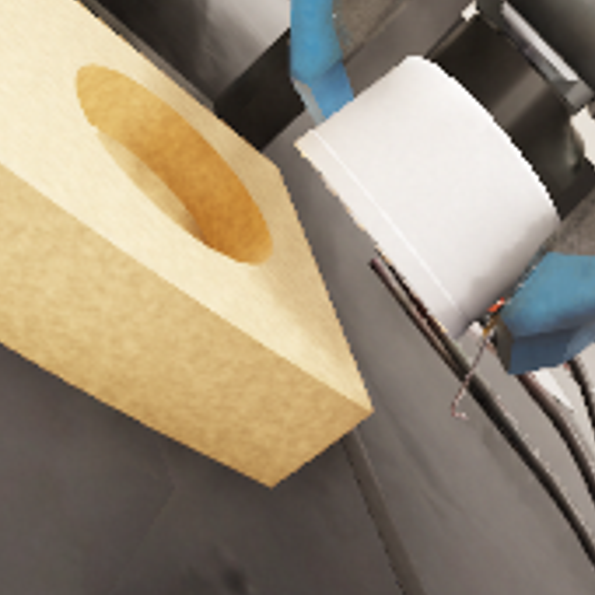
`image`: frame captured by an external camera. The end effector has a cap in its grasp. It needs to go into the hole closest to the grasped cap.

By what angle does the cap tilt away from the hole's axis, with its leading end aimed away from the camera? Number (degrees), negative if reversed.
-12
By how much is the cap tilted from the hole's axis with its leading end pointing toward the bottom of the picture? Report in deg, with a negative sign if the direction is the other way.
-5
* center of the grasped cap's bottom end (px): (374, 243)
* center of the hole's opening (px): (177, 160)
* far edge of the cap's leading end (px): (364, 232)
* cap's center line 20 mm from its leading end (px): (470, 163)
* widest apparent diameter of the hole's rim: 269 px
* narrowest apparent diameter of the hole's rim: 82 px
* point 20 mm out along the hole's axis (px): (264, 75)
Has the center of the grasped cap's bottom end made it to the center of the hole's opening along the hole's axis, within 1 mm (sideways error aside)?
no
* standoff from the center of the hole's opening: 14.1 mm
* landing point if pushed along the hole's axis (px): (309, 299)
